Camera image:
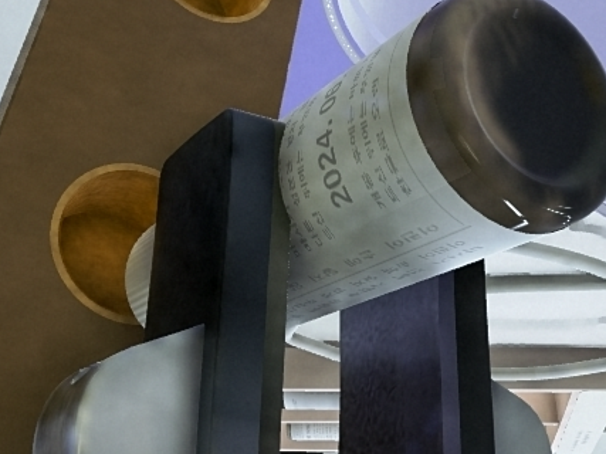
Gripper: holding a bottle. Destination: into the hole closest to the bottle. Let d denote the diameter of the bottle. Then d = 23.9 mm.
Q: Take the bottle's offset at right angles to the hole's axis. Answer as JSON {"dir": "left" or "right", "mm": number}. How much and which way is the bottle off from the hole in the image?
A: {"dir": "right", "mm": 7.6}
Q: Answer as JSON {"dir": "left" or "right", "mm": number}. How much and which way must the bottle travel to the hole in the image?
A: {"dir": "left", "mm": 7.6}
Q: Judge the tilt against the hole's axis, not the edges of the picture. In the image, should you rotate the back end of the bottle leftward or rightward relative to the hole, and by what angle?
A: Leftward, 2°
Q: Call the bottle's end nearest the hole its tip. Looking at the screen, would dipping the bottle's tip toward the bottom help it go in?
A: Yes
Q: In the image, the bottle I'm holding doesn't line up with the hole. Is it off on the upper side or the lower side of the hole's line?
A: lower
